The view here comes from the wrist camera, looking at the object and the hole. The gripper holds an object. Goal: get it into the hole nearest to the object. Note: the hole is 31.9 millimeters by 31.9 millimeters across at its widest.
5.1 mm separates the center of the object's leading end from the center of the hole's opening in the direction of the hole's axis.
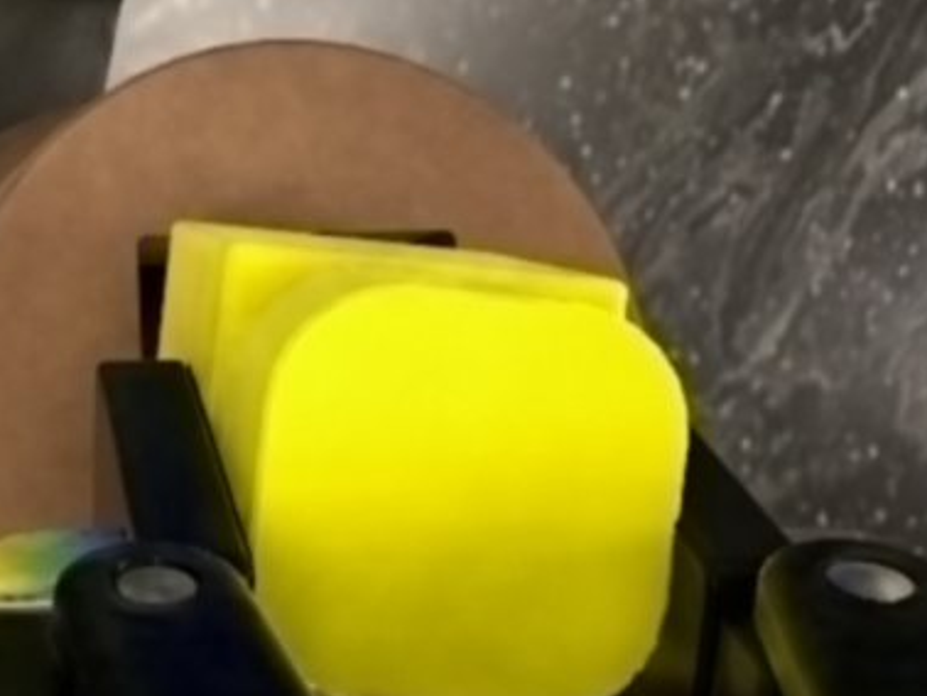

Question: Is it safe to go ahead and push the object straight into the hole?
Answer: No. Swing the object's rear end 8° toward the top of the picture and 7° away from the viewer, pivoting on its leading end. Twist it 7° anticlockwise, as seen from its rear end. Then guide it straight in.
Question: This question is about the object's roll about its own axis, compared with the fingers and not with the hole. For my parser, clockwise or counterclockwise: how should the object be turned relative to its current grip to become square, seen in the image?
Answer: counterclockwise
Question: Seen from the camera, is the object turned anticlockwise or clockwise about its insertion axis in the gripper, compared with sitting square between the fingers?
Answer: Clockwise
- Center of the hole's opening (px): x=304, y=396
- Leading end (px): x=316, y=398
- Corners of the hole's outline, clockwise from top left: x=136, y=235, x=455, y=230, x=472, y=557, x=149, y=568
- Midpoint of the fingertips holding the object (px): x=356, y=468
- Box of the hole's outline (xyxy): [136, 230, 472, 568]
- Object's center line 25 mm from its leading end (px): x=372, y=437
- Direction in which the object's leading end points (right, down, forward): [0.00, -0.05, 1.00]
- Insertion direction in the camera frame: [-0.10, 0.10, 0.99]
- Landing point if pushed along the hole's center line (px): x=301, y=399
